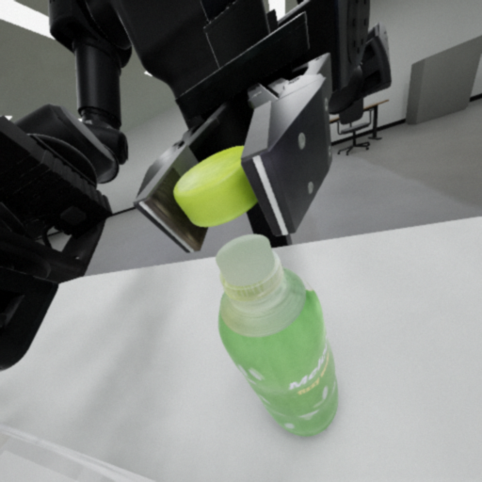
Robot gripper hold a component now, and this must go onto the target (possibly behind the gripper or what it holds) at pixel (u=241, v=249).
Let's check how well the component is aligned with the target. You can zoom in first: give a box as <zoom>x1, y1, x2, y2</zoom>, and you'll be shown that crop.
<zoom>170, 150, 370, 350</zoom>
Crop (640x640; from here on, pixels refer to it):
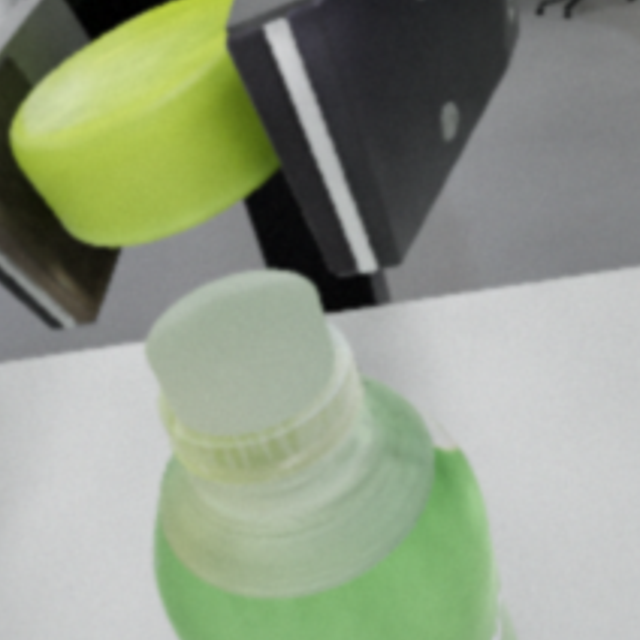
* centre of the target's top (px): (229, 318)
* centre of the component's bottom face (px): (180, 152)
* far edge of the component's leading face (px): (158, 107)
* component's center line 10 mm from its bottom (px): (136, 72)
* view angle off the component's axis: 65°
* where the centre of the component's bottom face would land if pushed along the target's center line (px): (248, 329)
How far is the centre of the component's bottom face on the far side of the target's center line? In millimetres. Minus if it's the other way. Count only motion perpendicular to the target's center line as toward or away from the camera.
-4
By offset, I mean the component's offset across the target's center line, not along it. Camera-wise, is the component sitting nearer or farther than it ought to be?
nearer
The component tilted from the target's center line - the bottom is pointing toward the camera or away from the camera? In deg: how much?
away, 12°
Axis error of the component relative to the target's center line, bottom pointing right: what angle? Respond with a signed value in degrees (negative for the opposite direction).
7
